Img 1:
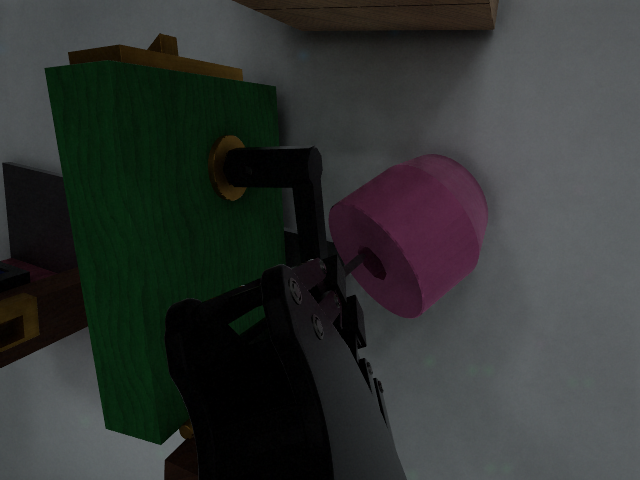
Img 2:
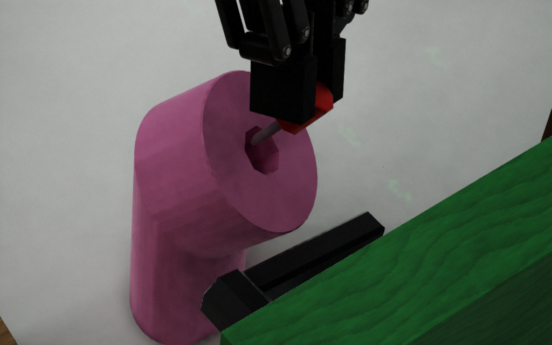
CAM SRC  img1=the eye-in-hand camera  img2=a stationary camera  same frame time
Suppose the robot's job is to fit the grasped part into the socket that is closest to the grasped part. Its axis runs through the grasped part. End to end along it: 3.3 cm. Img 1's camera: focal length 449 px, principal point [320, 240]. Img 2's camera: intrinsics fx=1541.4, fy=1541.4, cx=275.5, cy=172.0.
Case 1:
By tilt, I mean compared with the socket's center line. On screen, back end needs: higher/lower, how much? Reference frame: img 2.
Lower, 10°
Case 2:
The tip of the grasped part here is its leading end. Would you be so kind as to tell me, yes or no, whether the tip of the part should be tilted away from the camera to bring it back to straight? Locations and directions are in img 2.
No
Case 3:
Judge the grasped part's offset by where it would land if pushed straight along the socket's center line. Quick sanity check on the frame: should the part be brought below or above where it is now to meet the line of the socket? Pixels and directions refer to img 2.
Below
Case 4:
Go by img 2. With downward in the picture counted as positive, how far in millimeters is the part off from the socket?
-3 mm
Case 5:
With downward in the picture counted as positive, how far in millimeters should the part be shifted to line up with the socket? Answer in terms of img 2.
+3 mm
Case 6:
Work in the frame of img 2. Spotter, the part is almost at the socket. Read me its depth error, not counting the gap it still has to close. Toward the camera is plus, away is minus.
+8 mm
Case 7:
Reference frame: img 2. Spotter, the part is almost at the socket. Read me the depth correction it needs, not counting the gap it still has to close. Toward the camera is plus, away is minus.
-8 mm
